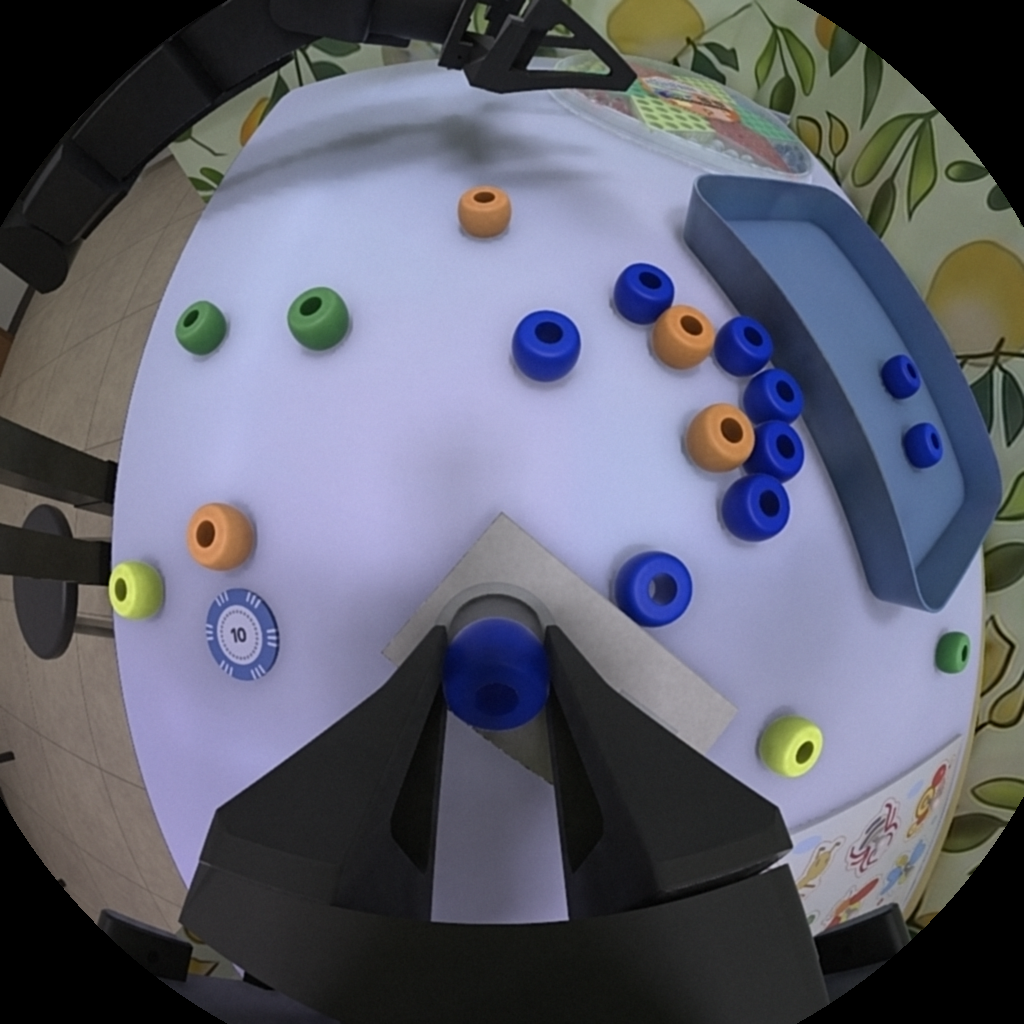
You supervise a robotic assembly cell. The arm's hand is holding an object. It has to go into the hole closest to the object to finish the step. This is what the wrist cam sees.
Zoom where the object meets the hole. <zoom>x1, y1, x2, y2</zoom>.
<zoom>410, 550, 580, 720</zoom>
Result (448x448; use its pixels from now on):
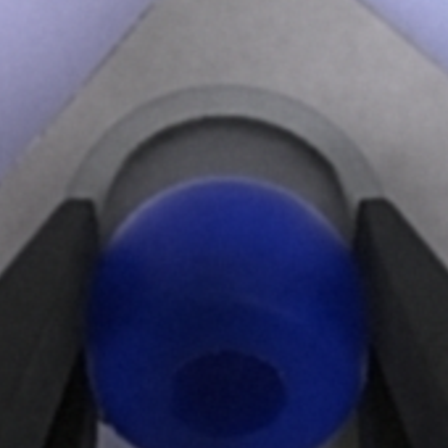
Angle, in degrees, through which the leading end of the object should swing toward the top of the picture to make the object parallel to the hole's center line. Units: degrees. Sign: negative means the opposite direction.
-25
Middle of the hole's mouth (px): (225, 252)
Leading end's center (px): (226, 268)
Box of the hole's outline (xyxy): [86, 114, 364, 384]
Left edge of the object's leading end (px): (112, 266)
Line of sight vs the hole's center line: 9 degrees
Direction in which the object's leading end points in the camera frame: [-0.04, -0.26, 0.97]
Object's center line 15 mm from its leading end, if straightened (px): (226, 294)
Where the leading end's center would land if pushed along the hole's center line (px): (227, 250)
